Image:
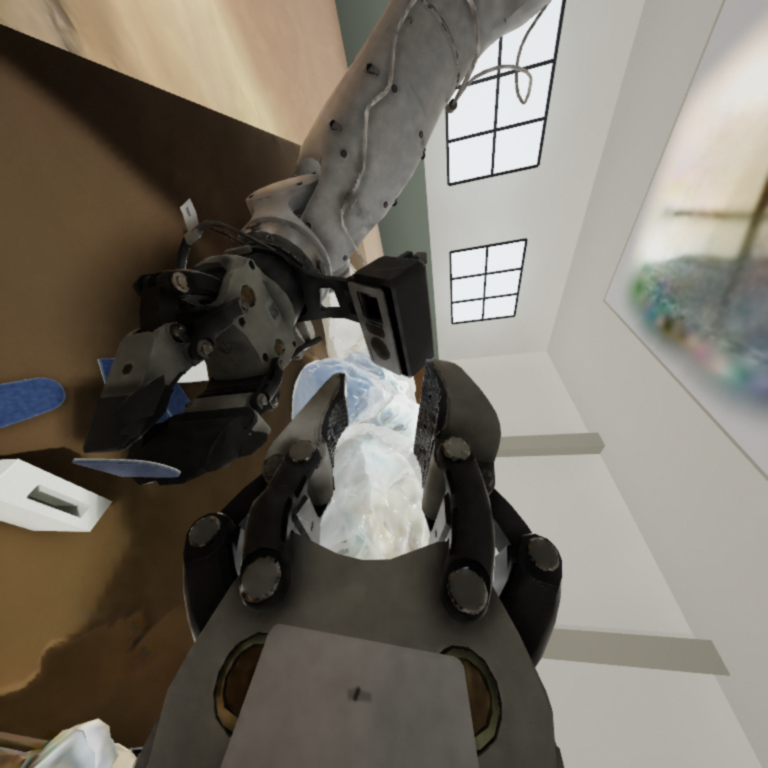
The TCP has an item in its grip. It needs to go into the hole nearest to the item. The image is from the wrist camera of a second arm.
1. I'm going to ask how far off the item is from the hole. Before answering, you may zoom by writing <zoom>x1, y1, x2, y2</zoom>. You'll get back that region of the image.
<zoom>0, 310, 270, 580</zoom>
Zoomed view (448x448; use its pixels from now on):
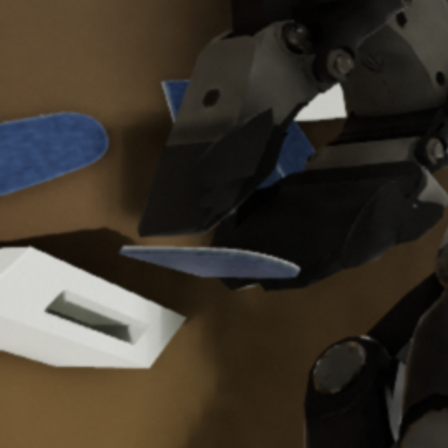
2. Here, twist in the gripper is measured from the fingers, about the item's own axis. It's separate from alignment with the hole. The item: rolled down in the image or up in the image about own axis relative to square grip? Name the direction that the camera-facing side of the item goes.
Down
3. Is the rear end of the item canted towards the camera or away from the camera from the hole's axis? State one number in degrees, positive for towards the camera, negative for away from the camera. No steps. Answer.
1
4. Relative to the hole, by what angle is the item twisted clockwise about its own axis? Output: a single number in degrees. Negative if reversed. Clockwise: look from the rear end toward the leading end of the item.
-11
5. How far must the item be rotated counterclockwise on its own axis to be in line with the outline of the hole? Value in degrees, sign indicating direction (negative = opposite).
-11
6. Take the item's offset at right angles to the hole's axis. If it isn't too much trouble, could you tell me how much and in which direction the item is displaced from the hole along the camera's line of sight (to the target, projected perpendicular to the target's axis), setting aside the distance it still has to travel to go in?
7.4 mm toward the camera
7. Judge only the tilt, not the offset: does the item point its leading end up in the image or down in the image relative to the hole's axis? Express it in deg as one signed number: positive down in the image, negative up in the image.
-2
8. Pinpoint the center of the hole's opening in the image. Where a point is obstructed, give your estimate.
(101, 318)
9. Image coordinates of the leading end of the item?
(164, 262)
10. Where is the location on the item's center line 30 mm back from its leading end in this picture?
(260, 264)
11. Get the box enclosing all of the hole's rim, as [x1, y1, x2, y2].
[42, 289, 150, 345]
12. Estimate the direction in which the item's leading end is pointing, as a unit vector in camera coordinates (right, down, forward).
[-0.97, 0.05, 0.22]
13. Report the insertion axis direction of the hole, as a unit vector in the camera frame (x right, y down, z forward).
[-0.98, 0.08, 0.19]
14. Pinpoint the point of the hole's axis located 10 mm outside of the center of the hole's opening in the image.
(130, 318)
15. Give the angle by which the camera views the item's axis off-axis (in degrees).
32°
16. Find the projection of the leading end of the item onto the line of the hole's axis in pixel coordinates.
(181, 318)
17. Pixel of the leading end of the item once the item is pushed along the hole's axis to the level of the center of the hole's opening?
(82, 265)
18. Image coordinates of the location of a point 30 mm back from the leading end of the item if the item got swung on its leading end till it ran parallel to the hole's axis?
(264, 258)
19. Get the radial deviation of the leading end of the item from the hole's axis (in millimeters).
15.2 mm
